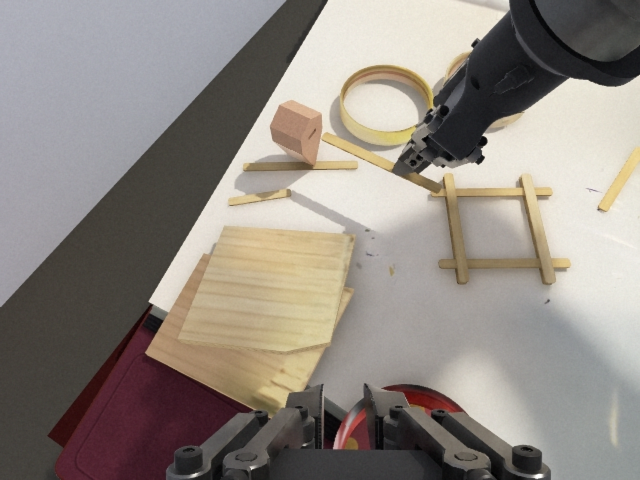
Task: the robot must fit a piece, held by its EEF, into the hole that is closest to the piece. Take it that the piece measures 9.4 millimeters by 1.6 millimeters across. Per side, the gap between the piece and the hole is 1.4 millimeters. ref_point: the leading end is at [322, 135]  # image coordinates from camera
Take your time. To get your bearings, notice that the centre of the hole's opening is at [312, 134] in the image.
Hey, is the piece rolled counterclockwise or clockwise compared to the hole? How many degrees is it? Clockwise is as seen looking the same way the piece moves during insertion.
Can't tell exactly from this view: somewhere between 38° clockwise and 5° counterclockwise. A closer look or another angle would help.
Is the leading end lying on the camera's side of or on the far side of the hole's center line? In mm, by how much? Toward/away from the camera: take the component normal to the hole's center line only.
Can't tell exactly from this view: somewhere between 10.0 mm to the camera's side and 0.0 mm. A closer look or another angle would help.
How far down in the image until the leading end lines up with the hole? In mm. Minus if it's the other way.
2.9
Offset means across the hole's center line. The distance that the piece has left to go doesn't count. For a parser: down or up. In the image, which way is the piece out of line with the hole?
up
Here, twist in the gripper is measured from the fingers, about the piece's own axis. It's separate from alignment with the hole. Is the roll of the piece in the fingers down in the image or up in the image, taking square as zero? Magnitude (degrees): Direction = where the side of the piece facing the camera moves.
Can't tell exactly from this view: probably between 37° up and 6° down. A closer look or another angle would help.
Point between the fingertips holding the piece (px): [395, 171]
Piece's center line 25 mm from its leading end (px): [347, 146]
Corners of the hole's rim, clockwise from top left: [315, 128], [315, 131], [308, 140], [308, 137]
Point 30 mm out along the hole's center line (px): [341, 147]
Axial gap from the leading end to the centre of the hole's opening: 11.5 mm
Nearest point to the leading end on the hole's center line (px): [323, 139]
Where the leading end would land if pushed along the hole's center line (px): [311, 130]
